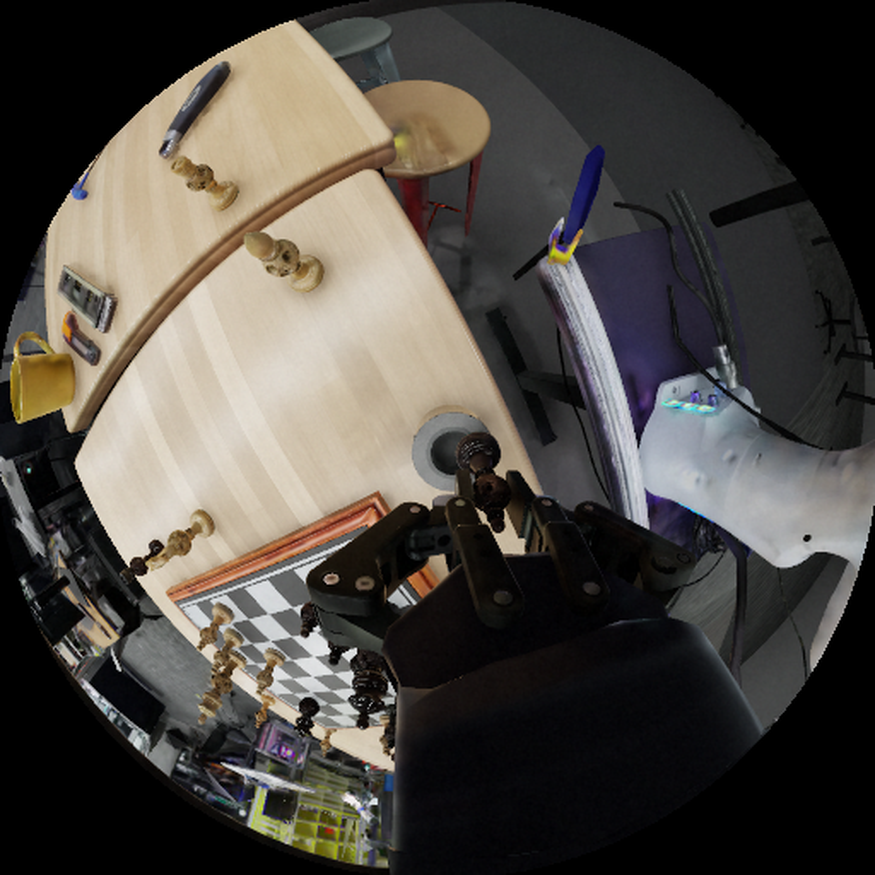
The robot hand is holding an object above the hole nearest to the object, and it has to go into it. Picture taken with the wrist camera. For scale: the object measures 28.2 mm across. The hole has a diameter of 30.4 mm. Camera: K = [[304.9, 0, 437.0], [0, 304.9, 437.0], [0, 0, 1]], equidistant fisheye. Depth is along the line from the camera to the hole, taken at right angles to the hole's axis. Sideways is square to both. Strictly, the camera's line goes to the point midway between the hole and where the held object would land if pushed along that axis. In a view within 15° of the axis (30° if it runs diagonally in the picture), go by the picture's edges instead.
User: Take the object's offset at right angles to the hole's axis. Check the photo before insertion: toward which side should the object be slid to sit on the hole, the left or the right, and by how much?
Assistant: The left, 15 mm
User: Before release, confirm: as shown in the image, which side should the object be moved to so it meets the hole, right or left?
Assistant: Left
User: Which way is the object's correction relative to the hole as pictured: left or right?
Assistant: Left
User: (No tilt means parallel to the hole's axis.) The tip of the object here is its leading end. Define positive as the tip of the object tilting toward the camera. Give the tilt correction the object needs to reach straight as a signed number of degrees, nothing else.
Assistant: -16
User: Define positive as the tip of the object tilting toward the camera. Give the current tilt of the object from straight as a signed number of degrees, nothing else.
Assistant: 16
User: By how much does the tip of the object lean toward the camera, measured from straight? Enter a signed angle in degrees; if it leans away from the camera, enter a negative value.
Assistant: 16°
